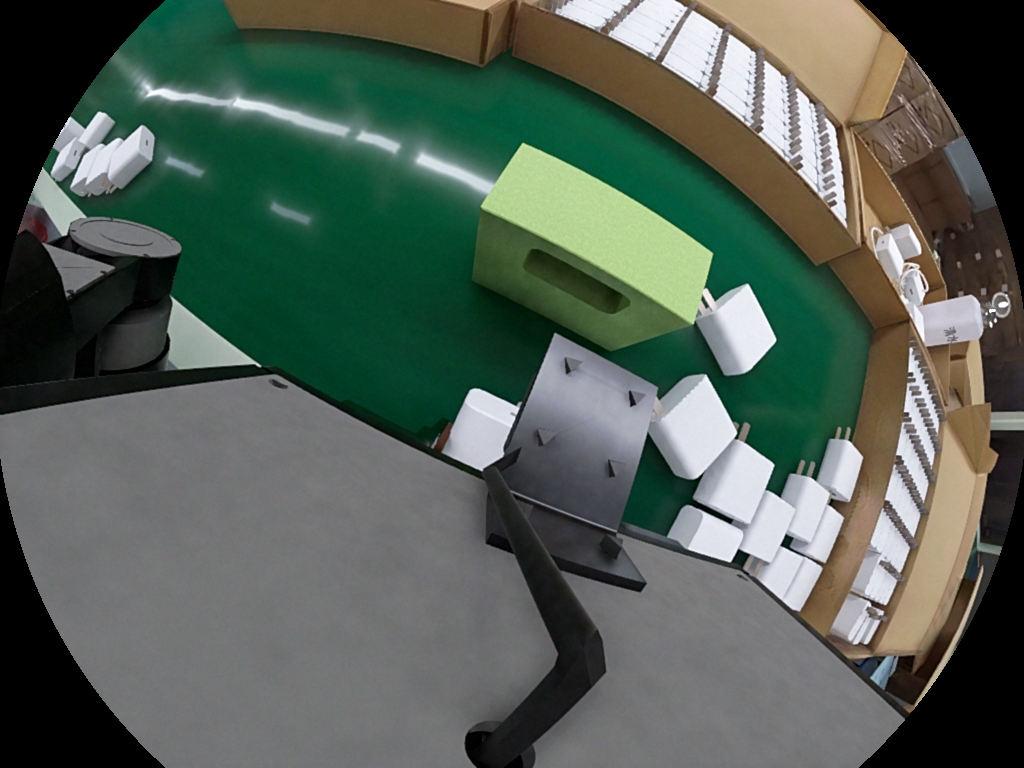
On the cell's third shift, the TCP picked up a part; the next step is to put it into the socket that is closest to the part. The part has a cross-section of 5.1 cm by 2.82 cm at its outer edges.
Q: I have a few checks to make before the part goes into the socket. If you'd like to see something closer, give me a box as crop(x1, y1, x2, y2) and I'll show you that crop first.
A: crop(360, 170, 730, 540)
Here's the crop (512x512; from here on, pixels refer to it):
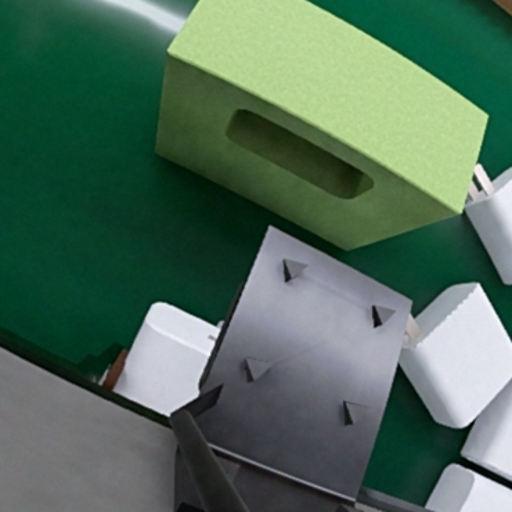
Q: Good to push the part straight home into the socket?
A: Not yet. Swing the part's tail end 3 degrees right and 19 degrees closer to the camera, pivoting on its leading end. Move the part 2.9 mm left and 7.1 mm closer to the camera. Then guide it straight in.
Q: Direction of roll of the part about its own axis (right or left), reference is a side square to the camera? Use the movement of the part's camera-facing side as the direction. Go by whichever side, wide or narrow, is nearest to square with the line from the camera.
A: right
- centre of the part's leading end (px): (222, 342)
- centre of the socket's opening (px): (297, 157)
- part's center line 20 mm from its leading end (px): (195, 392)
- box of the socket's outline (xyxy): [220, 103, 382, 202]
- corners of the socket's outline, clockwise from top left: (236, 103), (382, 182), (346, 202), (220, 136)
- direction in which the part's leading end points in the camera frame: [0.44, -0.87, -0.23]
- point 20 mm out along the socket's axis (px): (274, 208)
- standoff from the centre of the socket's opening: 65.8 mm
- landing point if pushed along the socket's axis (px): (301, 168)
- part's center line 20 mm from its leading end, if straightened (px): (195, 398)
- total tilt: 19 degrees
